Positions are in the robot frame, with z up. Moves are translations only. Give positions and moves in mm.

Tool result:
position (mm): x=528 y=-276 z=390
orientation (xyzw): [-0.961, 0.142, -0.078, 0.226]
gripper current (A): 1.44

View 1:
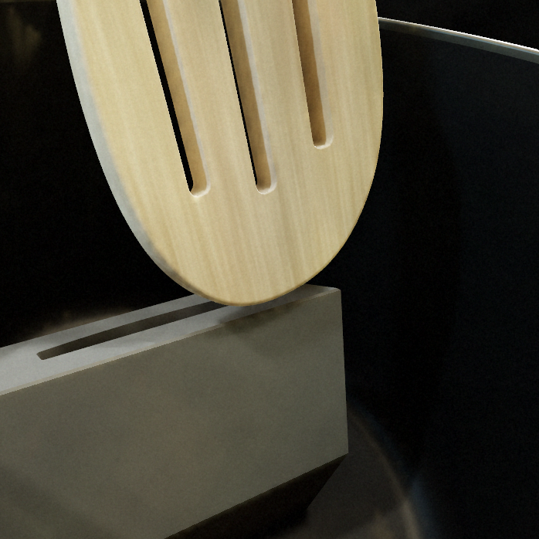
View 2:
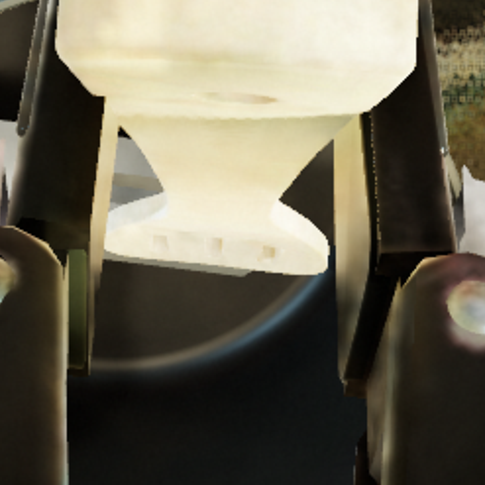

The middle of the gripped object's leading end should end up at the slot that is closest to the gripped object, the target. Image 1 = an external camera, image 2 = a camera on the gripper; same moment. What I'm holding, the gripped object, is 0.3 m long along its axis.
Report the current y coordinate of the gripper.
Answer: -276 mm
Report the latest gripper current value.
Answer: 1.44 A
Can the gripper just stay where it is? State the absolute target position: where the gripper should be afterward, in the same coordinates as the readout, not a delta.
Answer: x=528 y=-276 z=390
